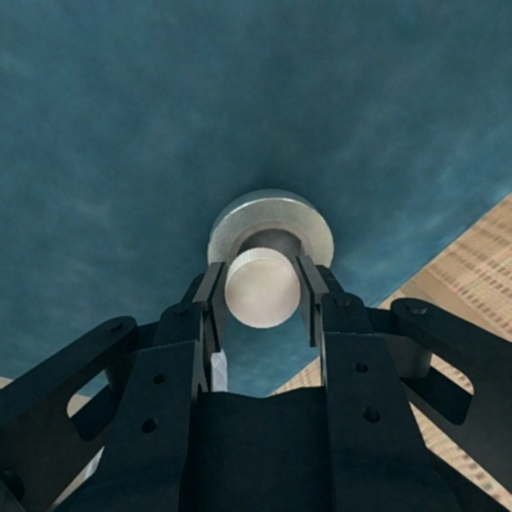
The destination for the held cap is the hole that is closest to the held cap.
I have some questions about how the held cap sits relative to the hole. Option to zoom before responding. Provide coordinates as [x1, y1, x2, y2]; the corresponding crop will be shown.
[170, 200, 320, 350]
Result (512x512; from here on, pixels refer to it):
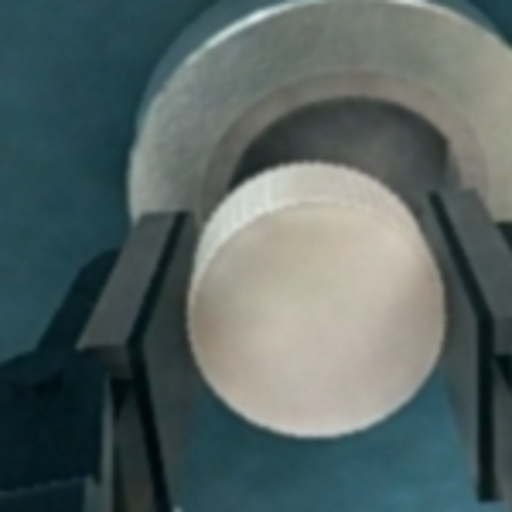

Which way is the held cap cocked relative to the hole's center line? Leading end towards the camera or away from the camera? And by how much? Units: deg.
Away, 18°

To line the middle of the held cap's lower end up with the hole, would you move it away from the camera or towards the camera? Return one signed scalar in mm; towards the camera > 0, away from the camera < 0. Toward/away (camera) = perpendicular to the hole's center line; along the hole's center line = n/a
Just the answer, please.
+1.6

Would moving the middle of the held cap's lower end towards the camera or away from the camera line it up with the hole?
Towards

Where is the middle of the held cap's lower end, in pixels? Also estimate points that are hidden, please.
[311, 274]

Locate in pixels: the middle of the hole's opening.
[345, 203]

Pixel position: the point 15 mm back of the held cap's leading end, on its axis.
[316, 315]

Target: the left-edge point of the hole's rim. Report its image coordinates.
[229, 225]

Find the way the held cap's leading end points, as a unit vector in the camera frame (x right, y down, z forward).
[-0.03, -0.24, 0.97]

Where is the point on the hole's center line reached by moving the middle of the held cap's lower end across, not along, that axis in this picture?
[357, 256]

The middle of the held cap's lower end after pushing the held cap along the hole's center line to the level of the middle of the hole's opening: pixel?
[303, 220]
